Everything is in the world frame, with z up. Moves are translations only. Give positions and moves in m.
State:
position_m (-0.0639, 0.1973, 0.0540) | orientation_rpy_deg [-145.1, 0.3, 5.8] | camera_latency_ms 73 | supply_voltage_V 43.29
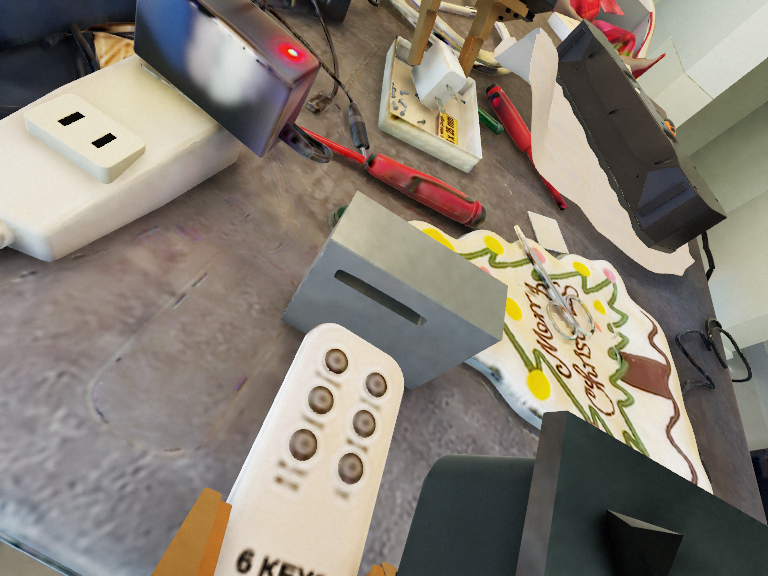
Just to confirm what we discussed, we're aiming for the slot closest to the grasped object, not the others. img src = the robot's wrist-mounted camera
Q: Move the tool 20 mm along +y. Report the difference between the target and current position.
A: (0.0000, 0.0200, 0.0000)
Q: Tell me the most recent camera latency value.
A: 73 ms
